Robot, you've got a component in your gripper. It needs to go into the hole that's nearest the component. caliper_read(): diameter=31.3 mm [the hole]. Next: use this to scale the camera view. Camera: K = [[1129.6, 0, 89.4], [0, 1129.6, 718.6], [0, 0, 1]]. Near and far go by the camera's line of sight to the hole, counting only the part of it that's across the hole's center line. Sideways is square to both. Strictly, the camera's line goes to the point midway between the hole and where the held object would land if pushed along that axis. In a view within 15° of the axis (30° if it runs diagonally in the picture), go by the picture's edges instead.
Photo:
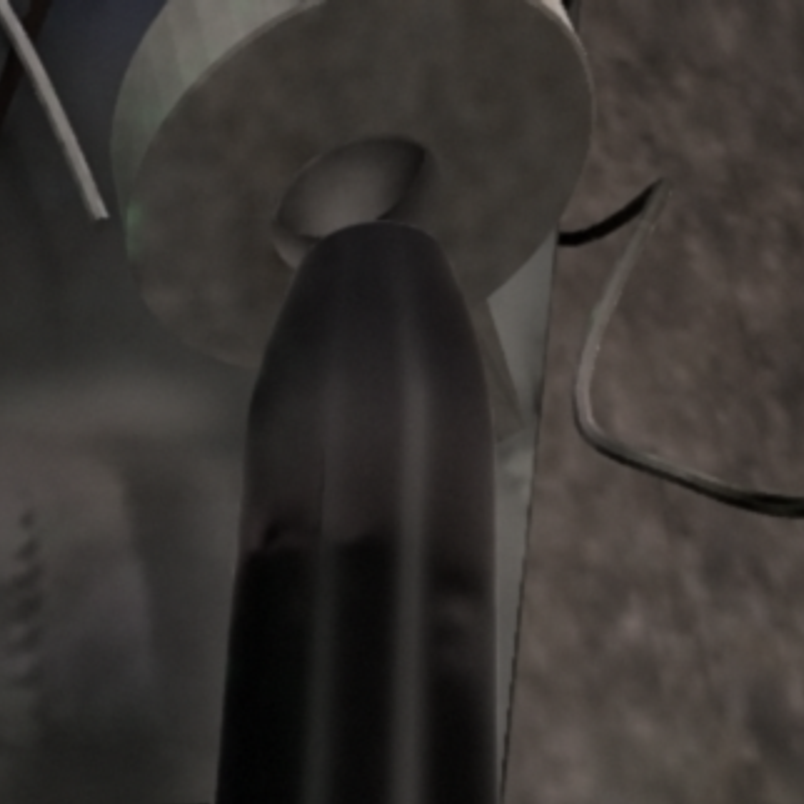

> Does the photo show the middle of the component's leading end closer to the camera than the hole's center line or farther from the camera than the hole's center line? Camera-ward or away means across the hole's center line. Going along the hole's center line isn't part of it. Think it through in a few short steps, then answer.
Leading end at [371, 269], hole at [355, 209]
Gap along the axis ≈ 24.2 mm
Pushed straight in, it lands at [340, 169]
Its miss has a component of 43.2 px closer to the camera
Scale that way ≈ 4.24 px/mm
Offset = 43.2 / 4.24 = 10.2 mm
Answer: closer
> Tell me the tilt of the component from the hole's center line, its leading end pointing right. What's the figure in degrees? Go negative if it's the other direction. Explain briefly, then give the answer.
Leading end at [371, 269]
50 mm back along its center line: [362, 534]
If it were straight, that would be at [447, 513]
The difference has a component of 88.3 px left
At about 6.9 px/mm, that's 88.3 / 6.9 = 12.8 mm
Its rear end leans asin(12.8 / 50) = 15° that way, so its leading end points right
Answer: 15
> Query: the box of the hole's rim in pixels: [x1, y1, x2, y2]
[270, 133, 440, 276]
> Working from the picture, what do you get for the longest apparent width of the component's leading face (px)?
154 px
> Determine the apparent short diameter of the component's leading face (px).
102 px
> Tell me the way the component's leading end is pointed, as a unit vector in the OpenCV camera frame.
[0.11, -0.94, 0.31]
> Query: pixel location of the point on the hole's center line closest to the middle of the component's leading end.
[385, 307]
